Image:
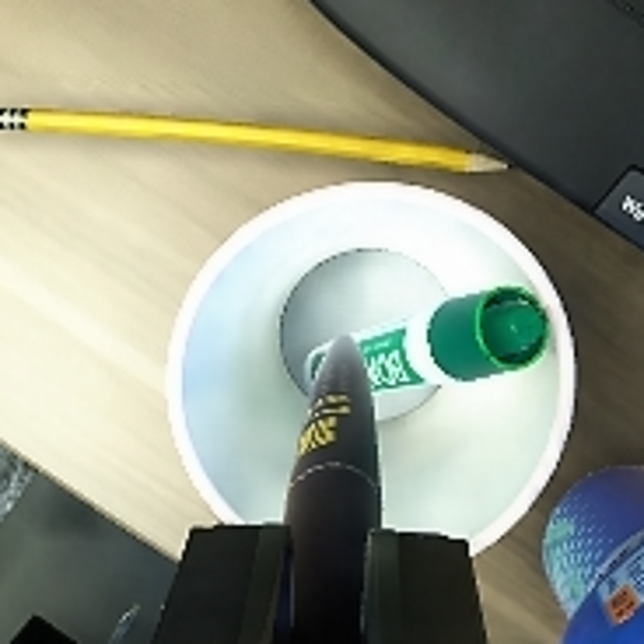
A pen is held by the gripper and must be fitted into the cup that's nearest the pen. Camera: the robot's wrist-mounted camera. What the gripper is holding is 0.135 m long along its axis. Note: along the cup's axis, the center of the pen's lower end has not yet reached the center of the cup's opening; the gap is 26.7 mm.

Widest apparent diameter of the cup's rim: 380 px
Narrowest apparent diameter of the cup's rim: 369 px
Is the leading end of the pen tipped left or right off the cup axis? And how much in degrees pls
Left, 0.2 degrees
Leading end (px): (344, 348)
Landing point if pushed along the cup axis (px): (346, 333)
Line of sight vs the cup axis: 9.5 degrees
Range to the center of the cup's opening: 19.6 cm
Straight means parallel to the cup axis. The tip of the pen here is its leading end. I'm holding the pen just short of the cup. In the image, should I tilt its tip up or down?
Down
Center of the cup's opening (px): (372, 389)
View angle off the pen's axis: 14.5 degrees
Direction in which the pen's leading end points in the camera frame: [0.08, -0.31, 0.95]
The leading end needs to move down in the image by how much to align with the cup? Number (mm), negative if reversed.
12.1
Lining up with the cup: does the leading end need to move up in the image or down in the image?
Down
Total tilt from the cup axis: 7.6 degrees
